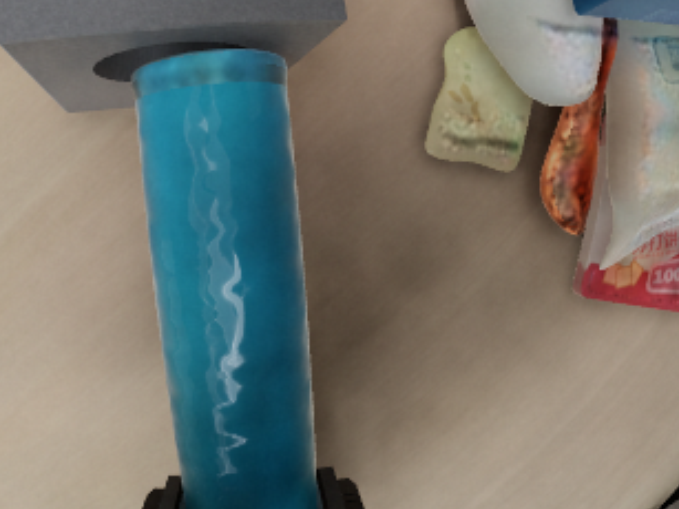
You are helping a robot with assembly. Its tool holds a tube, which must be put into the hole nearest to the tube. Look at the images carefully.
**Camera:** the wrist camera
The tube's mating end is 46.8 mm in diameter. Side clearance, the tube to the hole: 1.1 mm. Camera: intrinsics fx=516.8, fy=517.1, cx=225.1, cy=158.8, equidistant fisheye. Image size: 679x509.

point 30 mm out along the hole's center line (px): (182, 163)
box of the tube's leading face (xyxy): [131, 46, 284, 80]
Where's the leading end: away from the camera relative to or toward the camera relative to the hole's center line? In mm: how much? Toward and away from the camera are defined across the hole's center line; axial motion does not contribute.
Hard to tell from this view: somewhere between 10.0 mm toward and 2.0 mm away. A closer look or another angle would help.
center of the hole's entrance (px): (173, 64)
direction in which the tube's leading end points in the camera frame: [-0.10, -1.00, 0.02]
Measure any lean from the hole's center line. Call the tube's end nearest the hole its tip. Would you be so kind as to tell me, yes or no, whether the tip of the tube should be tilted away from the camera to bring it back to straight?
Yes
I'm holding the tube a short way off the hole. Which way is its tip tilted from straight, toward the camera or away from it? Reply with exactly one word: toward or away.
toward
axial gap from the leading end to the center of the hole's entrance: 1.4 mm
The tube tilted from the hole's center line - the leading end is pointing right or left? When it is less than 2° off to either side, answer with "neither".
neither
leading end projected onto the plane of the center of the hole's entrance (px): (207, 61)
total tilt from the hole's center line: 2°
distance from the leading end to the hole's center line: 10.3 mm
